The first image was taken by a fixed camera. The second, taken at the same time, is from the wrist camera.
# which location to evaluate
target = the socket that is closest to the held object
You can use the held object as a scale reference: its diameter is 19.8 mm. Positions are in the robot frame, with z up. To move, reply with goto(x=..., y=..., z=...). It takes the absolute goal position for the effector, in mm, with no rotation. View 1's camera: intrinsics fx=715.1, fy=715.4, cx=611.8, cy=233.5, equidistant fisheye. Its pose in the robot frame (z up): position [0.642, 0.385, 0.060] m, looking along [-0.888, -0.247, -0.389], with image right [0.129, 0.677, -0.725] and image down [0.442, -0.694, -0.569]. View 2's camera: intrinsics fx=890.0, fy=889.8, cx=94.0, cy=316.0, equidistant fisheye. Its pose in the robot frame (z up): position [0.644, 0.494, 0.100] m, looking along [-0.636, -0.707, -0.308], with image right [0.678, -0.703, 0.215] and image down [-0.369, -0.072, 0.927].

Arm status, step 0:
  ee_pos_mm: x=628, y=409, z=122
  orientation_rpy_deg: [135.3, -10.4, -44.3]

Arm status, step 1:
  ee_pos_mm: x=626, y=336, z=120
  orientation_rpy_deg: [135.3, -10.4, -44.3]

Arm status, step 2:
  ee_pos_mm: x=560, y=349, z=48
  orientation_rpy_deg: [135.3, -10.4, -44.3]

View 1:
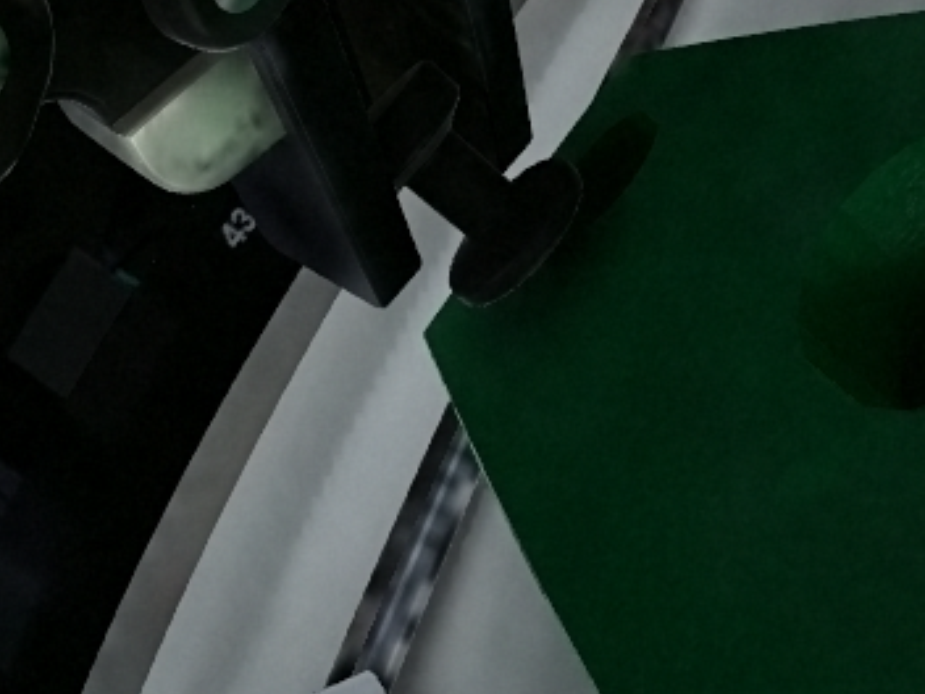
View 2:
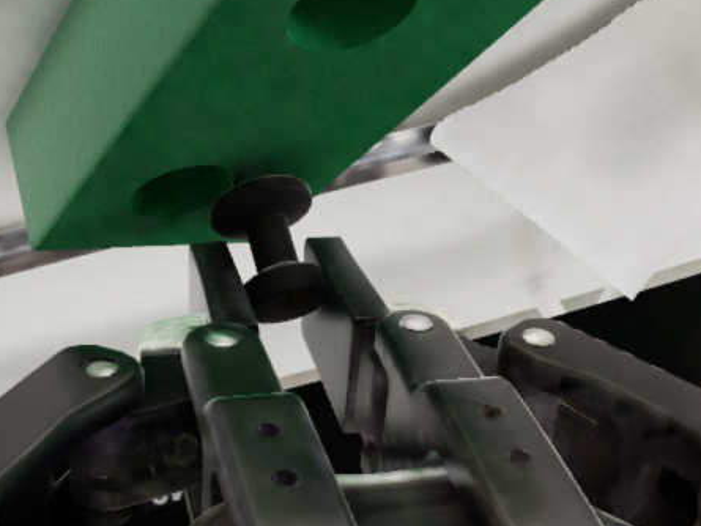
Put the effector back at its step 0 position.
goto(x=628, y=409, z=122)

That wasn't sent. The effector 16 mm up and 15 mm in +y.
goto(x=560, y=364, z=64)
